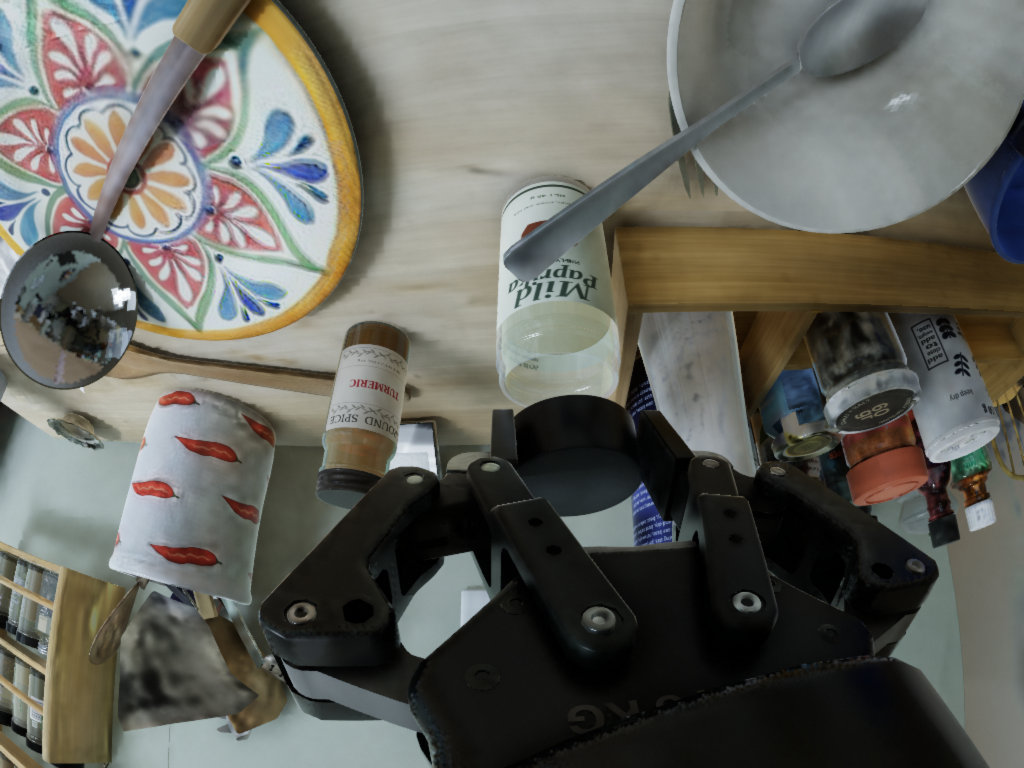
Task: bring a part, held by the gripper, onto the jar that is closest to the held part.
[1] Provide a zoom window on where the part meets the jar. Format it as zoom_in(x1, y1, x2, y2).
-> zoom_in(450, 350, 670, 570)
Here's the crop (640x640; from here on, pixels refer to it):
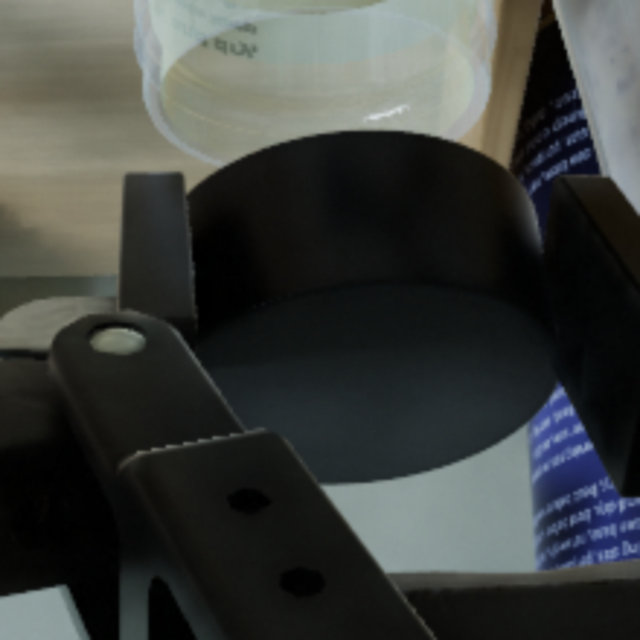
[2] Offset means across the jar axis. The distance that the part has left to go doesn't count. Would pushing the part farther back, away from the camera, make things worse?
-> Yes
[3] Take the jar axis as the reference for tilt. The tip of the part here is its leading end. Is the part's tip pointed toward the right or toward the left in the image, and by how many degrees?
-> Toward the left, 4°
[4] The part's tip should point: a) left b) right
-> b
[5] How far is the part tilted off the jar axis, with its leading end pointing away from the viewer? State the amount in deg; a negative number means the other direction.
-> 11
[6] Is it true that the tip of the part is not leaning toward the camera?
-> Yes
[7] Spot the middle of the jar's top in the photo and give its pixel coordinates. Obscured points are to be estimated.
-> (318, 102)
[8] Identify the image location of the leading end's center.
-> (347, 253)
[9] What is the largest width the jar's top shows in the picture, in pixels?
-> 351 px
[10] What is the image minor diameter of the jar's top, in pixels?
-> 178 px
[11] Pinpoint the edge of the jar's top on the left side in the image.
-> (143, 109)
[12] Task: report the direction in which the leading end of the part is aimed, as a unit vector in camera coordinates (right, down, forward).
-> [-0.02, -0.74, 0.67]
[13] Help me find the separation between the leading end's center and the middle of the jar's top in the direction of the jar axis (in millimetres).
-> 16 mm
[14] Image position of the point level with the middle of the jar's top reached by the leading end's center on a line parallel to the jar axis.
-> (342, 145)
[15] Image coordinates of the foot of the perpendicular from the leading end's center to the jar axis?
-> (322, 215)
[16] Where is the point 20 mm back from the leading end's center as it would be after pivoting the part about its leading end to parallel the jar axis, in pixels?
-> (352, 403)
